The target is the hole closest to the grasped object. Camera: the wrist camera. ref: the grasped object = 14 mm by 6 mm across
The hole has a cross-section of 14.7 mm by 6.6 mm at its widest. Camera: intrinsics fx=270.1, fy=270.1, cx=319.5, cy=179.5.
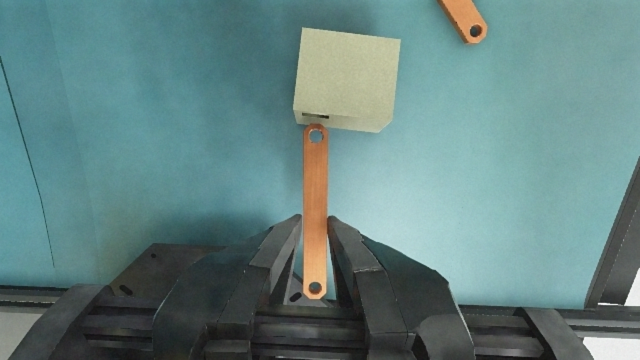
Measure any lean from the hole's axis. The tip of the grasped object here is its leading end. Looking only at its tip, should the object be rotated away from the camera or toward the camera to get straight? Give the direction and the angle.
Away from the camera, 8°

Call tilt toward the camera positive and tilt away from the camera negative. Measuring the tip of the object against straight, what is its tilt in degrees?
+8°

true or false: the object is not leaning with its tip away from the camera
true

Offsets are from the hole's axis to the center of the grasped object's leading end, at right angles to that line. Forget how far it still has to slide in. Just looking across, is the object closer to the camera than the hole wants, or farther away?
farther away

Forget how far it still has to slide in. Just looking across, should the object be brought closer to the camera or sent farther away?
closer

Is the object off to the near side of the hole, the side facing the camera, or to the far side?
far

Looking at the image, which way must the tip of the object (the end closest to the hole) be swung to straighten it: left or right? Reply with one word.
right
